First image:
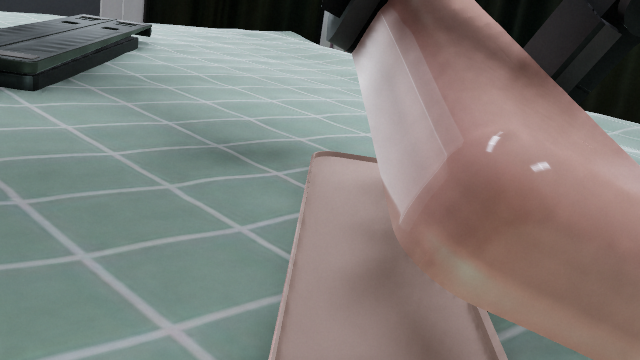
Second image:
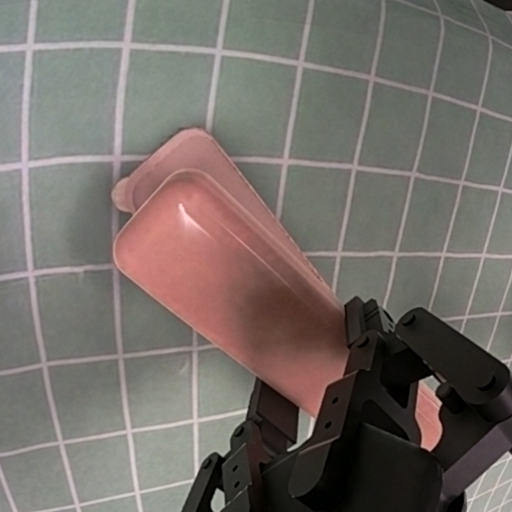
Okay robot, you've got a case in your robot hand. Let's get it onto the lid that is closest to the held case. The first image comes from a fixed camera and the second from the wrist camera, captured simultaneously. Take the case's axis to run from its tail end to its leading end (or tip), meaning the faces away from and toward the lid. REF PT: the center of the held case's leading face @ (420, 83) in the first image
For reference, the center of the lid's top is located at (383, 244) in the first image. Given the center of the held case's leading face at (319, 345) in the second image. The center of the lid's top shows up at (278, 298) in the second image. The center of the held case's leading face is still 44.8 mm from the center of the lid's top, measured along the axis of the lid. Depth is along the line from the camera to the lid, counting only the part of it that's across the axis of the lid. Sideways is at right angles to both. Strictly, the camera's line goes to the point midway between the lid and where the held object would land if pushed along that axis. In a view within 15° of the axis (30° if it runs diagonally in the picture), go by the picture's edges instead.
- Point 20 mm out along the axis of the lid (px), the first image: (396, 175)
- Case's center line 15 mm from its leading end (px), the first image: (453, 34)
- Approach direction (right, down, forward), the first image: [-0.15, 0.95, 0.28]
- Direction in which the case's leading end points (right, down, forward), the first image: [-0.50, 0.77, 0.40]
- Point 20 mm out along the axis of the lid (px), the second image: (295, 314)
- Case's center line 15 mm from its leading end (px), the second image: (322, 366)
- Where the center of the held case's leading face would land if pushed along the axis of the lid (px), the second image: (278, 304)
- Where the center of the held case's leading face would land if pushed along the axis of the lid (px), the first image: (390, 241)
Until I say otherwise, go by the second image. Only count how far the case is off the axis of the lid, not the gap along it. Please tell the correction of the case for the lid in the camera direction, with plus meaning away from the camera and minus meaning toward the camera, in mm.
-2.6 mm
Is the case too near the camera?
No
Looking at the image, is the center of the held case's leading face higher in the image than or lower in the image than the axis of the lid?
Lower
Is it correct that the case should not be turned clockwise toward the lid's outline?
No
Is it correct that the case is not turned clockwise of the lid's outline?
Yes
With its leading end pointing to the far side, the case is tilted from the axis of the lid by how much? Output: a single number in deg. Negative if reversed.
11
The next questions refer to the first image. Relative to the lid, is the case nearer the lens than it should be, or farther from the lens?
Farther
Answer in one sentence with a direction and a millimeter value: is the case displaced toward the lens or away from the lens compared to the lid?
It is displaced 2.9 mm away from the lens.
